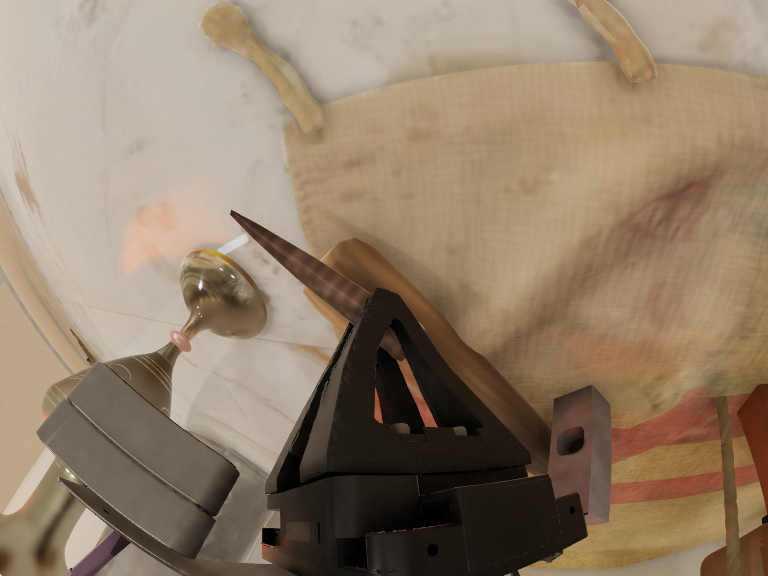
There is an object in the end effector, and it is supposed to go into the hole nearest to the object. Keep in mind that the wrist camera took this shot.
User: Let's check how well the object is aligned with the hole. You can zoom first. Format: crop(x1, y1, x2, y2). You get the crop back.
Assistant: crop(220, 166, 630, 576)
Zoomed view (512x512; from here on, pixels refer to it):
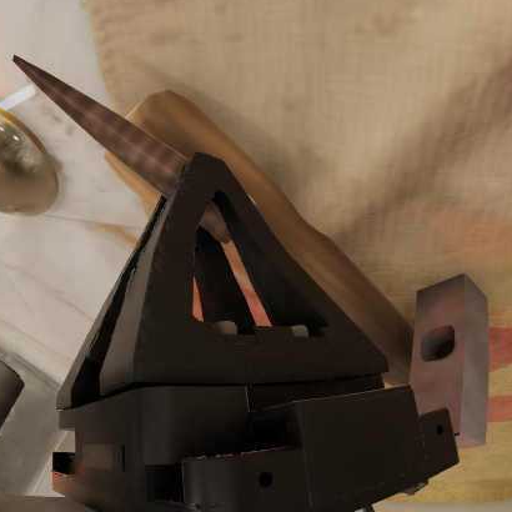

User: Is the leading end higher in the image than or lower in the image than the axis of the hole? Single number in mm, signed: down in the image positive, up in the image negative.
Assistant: +10.7

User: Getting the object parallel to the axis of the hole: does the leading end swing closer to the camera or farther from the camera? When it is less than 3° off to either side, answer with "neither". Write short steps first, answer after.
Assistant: If it were straight, the object would be seen about 70° from end-on
It's seen about 79° from end-on
Its rear end leans 79 - 70 = 9° farther from the camera, so its leading end points closer to the camera
So: Farther

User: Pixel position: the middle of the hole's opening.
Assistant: (437, 343)

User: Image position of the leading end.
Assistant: (240, 223)

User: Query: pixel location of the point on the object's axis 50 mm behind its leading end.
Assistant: (120, 137)

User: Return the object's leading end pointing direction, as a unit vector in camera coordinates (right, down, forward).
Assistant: [0.81, 0.58, 0.02]

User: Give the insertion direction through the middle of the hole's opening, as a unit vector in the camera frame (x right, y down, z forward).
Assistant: [0.76, 0.62, 0.19]

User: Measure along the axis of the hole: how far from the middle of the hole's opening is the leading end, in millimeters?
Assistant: 118.8 mm

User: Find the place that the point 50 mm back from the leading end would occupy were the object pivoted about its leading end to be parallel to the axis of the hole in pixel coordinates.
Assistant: (123, 130)

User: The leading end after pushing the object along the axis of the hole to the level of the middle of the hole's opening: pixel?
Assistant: (423, 361)
